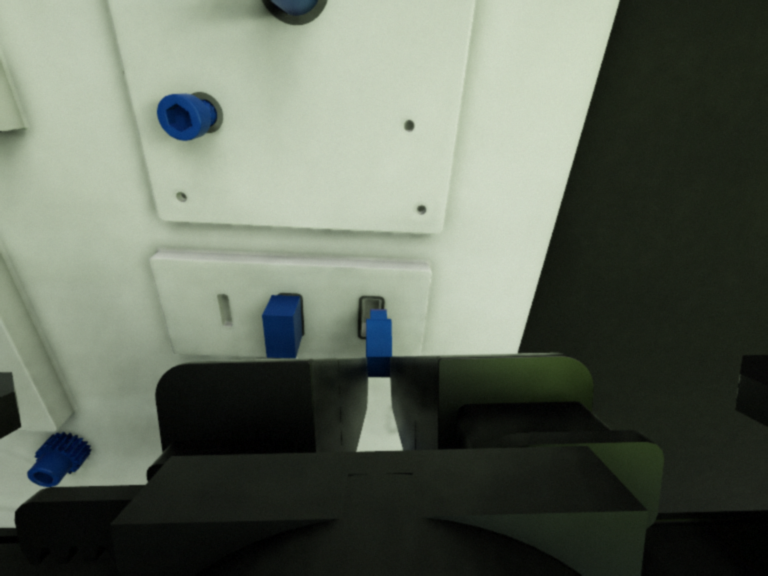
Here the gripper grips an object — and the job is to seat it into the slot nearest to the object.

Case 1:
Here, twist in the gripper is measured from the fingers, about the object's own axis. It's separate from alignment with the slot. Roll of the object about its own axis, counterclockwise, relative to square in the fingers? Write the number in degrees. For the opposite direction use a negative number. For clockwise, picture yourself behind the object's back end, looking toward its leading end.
-3
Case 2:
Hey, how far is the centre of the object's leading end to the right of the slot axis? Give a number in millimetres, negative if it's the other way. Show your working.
Leading end at (377, 327), slot at (370, 318)
Gap along the axis ≈ 9.6 mm
Pushed straight in, it lands at (377, 315)
Its miss has a component of 7.0 px right
Scale that way ≈ 2.24 px/mm
Offset = 7.0 / 2.24 = 3.1 mm
So: 3.1
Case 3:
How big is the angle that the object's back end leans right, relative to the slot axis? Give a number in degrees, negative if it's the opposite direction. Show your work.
Leading end at (377, 327)
20 mm back along its center line: (378, 357)
If it were straight, that would be at (378, 357)
The difference has a component of 0.3 px right
At about 2.66 px/mm, that's 0.3 / 2.66 = 0.1 mm
Its back end leans asin(0.1 / 20) = 0° that way
So: 0
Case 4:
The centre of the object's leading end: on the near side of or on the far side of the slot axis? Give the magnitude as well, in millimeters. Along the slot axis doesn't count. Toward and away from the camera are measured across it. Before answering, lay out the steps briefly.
Leading end at (377, 327), slot at (370, 318)
Gap along the axis ≈ 9.6 mm
Pushed straight in, it lands at (377, 315)
Its miss has a component of 3.4 px to the near side
Scale that way ≈ 1.88 px/mm
Offset = 3.4 / 1.88 = 1.8 mm
So: 1.8 mm to the near side
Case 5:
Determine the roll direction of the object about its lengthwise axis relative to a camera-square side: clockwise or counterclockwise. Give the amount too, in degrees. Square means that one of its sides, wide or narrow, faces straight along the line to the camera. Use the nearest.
2° clockwise
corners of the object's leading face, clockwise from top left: (370, 309), (386, 309), (385, 345), (369, 344)
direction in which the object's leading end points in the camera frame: [-0.03, -0.47, 0.88]
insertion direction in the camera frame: [-0.02, -0.48, 0.88]
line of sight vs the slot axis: 33°
